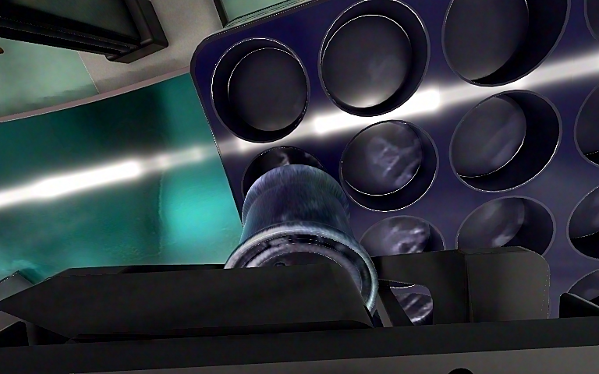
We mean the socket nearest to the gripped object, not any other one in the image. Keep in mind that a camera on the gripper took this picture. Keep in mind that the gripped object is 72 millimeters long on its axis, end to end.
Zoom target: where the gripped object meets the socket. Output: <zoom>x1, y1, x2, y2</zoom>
<zoom>180, 100, 380, 300</zoom>
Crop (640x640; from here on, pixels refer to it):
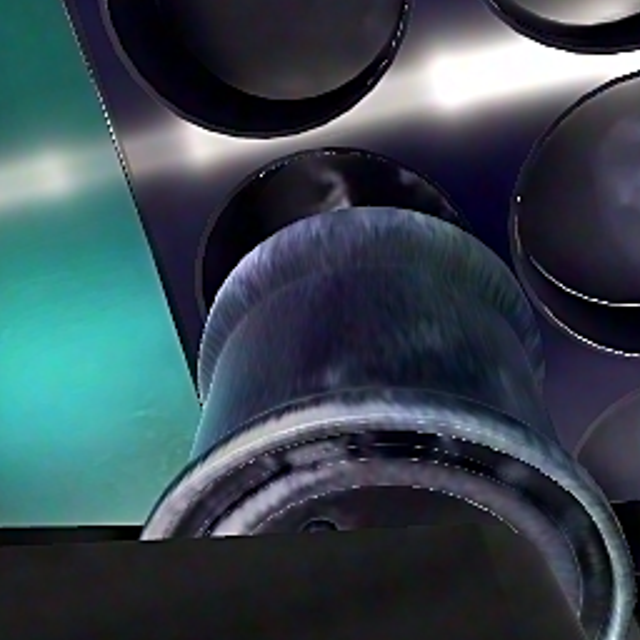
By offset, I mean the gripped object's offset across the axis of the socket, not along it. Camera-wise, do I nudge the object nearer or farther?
farther
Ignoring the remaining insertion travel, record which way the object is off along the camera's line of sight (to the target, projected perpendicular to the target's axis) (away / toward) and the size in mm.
Toward, 4 mm
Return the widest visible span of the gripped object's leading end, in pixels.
328 px
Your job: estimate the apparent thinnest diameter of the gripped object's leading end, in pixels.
278 px
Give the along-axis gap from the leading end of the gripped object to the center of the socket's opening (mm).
42 mm
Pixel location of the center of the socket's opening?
(338, 288)
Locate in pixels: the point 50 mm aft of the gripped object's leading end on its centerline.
(377, 517)
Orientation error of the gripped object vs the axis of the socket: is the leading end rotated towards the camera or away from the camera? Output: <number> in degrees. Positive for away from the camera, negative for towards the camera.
-5
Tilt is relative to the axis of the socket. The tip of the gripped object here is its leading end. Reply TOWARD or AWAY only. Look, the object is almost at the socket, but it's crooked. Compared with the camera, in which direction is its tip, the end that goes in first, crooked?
TOWARD
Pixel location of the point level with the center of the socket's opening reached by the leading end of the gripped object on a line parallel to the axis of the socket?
(388, 289)
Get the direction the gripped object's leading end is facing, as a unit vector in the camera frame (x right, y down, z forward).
[-0.03, -0.45, 0.89]
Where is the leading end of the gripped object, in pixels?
(371, 355)
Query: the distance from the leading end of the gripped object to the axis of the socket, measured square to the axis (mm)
13 mm
